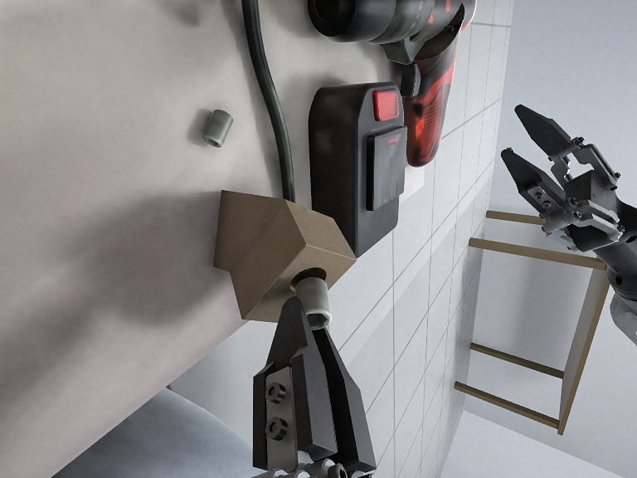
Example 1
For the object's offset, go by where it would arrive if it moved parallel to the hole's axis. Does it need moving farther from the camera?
No.

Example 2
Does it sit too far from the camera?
Yes.

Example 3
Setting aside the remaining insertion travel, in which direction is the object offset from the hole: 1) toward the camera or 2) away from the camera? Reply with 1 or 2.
2

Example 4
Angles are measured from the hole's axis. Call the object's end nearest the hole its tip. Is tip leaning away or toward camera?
away

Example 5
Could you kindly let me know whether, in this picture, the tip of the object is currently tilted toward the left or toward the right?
The tip is tilted toward the right.

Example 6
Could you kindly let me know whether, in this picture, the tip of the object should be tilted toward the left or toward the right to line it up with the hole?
The tip should be tilted toward the left.

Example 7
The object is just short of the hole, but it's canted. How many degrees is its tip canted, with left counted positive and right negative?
-14°
